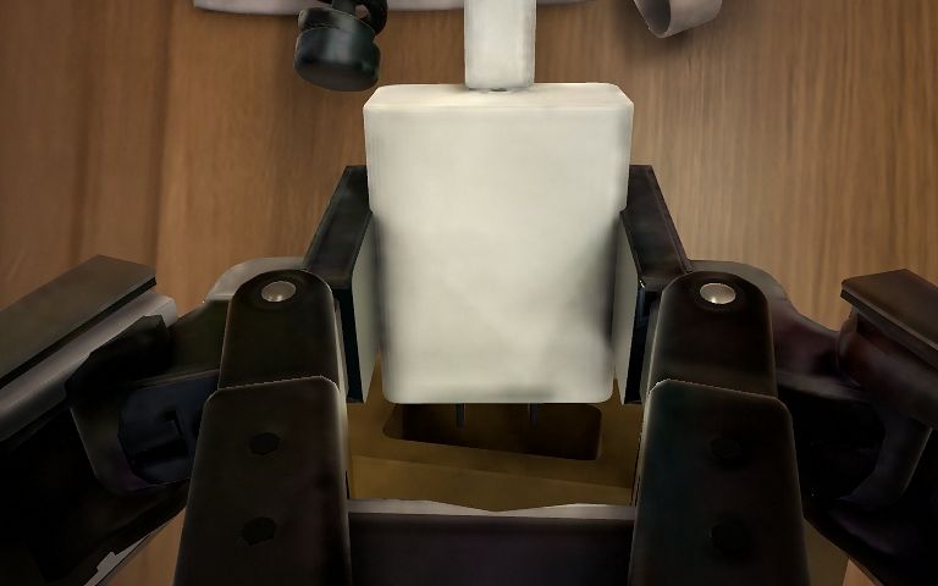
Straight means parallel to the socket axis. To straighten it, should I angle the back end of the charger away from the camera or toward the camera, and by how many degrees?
Away from the camera, 5.8 degrees

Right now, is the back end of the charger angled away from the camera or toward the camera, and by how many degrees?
Toward the camera, 5.8 degrees

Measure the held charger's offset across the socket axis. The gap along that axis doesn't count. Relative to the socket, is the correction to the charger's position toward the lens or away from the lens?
Away from the lens

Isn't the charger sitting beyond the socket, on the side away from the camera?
No

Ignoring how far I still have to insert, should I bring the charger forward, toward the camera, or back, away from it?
I should bring it back.

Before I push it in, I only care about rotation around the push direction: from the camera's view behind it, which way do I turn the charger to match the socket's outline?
Clockwise

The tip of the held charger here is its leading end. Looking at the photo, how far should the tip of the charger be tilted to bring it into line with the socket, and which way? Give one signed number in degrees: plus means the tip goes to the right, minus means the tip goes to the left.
-3.1°
